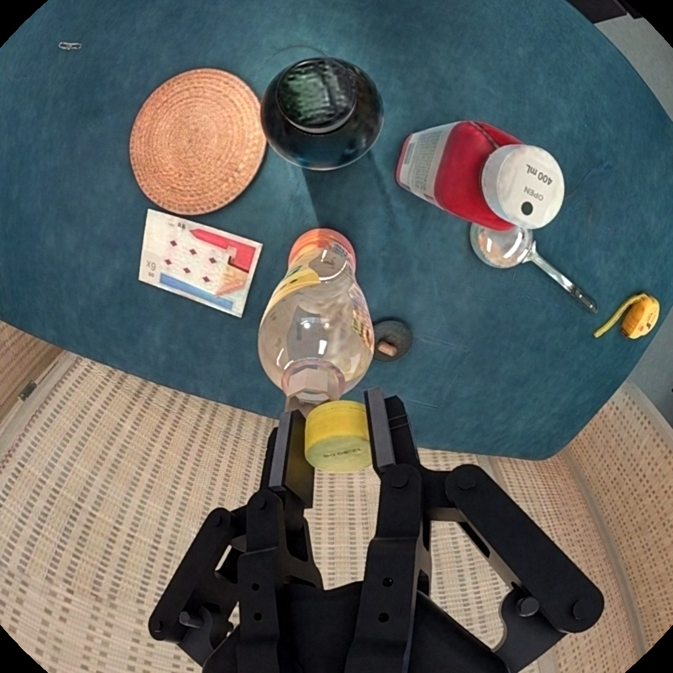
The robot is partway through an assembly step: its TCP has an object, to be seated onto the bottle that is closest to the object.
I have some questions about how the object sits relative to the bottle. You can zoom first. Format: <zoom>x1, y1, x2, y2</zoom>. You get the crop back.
<zoom>250, 320, 450, 520</zoom>
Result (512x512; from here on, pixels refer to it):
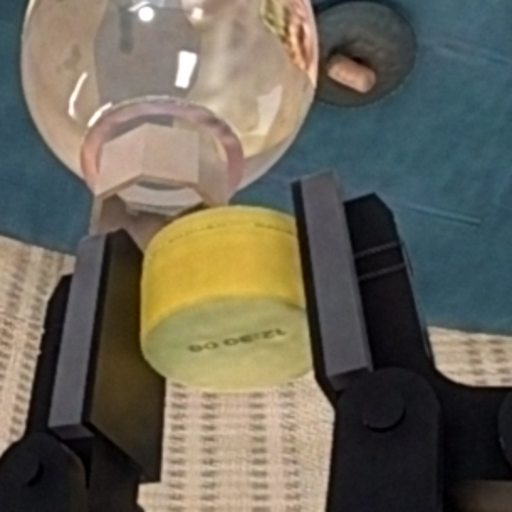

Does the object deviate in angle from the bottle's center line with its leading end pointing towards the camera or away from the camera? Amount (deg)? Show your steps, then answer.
If it were straight, the object would be seen about 49° from end-on
It's seen about 53° from end-on
Its rear end leans 53 - 49 = 4° away from the camera, so its leading end points towards the camera
So: Towards, 4°

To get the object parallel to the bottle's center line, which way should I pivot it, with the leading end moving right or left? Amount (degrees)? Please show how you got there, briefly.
Leading end at (234, 263)
10 mm back along its center line: (236, 313)
If it were straight, that would be at (235, 310)
The difference has a component of 1.2 px right
At about 6.32 px/mm, that's 1.2 / 6.32 = 0.2 mm
Its rear end leans asin(0.2 / 10) = 1° that way, so its leading end points left
So: Right, 1°
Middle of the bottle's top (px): (157, 225)
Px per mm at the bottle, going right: 5.7
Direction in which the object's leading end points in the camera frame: [-0.03, -0.60, 0.80]
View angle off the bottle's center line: 46°
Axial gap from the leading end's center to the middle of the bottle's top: 8.8 mm
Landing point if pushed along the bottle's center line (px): (233, 225)
